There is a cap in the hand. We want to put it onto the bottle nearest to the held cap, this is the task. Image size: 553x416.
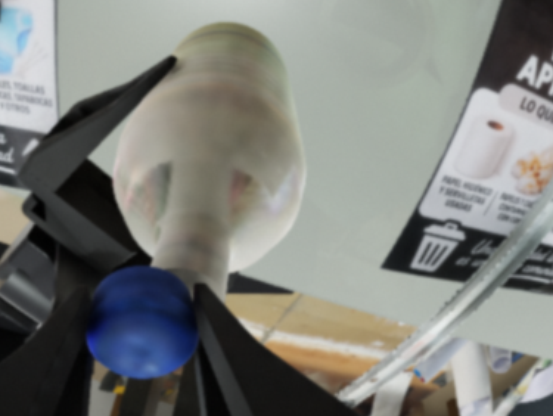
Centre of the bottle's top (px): (183, 296)
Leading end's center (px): (142, 308)
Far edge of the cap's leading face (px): (136, 345)
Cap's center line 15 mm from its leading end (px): (142, 344)
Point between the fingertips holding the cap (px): (141, 300)
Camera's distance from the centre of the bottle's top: 11.8 cm
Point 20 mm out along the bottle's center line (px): (170, 353)
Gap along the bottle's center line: 8.9 mm
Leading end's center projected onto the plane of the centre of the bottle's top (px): (149, 284)
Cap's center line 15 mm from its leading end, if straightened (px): (128, 353)
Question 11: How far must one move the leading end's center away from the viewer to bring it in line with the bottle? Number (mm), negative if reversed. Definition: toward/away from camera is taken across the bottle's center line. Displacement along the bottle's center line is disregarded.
1.0
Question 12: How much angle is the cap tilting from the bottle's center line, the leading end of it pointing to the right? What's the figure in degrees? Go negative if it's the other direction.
-11
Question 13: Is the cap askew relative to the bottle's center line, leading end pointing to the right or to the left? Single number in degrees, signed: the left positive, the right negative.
11
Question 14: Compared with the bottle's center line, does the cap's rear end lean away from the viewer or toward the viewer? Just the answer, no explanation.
Toward
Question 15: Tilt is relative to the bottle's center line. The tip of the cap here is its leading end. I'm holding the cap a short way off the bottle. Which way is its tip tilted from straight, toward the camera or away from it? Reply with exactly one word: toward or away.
away
